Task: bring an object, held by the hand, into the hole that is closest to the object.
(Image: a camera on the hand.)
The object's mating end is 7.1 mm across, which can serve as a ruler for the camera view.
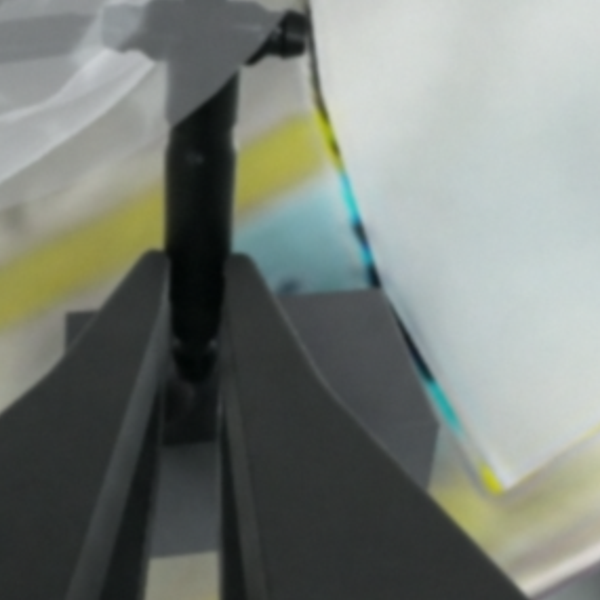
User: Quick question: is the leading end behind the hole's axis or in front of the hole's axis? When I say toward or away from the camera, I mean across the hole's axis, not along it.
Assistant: behind

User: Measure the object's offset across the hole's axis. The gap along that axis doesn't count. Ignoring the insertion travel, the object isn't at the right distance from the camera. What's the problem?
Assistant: It's too far from the camera.

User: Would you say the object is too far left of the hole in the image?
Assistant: No

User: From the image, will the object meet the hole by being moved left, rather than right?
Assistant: Yes

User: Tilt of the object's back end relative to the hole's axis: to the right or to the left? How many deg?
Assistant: right, 1°

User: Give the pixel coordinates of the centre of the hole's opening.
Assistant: x=157, y=393

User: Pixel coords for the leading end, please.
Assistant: x=194, y=372

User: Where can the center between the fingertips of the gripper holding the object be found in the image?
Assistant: x=196, y=291

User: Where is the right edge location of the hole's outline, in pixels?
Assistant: x=193, y=392

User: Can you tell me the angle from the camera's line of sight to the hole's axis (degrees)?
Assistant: 42°

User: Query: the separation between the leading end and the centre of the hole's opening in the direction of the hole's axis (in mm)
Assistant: 1.7 mm

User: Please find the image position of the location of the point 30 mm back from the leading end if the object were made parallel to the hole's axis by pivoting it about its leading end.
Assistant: x=197, y=179

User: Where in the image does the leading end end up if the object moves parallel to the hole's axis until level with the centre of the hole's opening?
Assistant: x=194, y=381
